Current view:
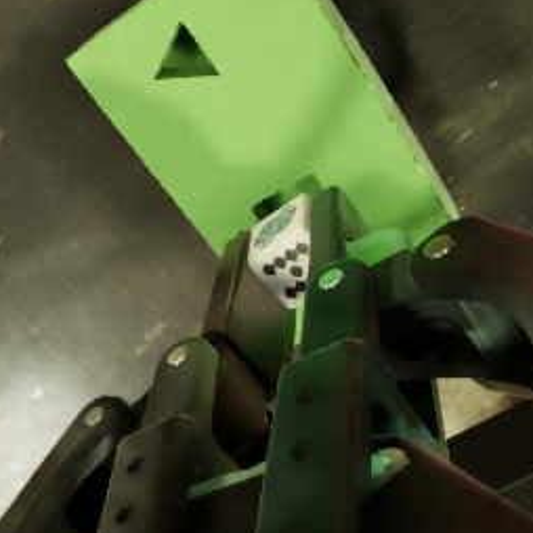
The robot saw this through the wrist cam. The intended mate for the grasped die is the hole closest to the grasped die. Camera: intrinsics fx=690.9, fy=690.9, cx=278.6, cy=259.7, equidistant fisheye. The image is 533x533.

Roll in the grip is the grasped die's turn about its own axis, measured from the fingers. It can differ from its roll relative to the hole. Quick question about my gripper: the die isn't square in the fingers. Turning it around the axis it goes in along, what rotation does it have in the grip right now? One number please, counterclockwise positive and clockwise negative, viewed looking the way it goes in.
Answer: 6°
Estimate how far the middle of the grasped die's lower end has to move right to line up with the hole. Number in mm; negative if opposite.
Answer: 0
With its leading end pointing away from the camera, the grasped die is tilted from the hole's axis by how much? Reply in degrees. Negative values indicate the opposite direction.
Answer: -1
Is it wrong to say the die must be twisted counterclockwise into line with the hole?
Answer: Yes
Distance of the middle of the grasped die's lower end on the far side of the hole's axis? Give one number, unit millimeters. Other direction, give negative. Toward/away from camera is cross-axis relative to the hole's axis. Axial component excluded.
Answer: -3
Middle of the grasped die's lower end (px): (298, 232)
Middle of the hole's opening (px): (300, 218)
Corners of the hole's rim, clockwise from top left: (249, 208), (312, 172), (351, 229), (289, 261)
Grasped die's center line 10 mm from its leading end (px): (297, 255)
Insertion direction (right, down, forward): [0.05, -0.53, 0.84]
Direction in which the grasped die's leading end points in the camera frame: [0.05, -0.54, 0.84]
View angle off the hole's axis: 29°
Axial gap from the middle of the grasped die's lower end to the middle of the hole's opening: 11 mm
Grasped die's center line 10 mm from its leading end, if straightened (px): (297, 255)
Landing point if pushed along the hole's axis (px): (299, 209)
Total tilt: 1°
